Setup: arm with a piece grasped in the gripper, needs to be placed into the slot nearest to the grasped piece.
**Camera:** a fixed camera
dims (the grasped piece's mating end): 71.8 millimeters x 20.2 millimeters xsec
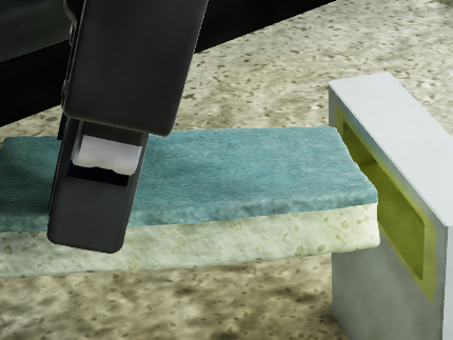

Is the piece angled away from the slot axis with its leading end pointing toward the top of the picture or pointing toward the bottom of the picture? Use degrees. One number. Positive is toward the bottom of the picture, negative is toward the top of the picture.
7
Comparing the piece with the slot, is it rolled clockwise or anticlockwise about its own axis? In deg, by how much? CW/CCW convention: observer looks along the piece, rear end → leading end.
anticlockwise, 10°
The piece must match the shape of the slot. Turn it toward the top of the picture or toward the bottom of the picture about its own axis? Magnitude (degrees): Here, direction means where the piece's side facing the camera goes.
down, 10°
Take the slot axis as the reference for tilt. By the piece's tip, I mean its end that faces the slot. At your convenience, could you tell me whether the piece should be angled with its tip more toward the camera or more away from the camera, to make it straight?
Away
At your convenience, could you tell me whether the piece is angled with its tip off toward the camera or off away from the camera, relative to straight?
Toward
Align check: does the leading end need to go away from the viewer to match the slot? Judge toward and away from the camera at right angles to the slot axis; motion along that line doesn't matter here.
yes
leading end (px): (357, 182)
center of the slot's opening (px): (379, 195)
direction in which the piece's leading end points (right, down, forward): [0.98, -0.06, 0.20]
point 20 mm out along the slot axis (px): (323, 206)
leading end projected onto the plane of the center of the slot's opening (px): (381, 178)
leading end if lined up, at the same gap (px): (356, 200)
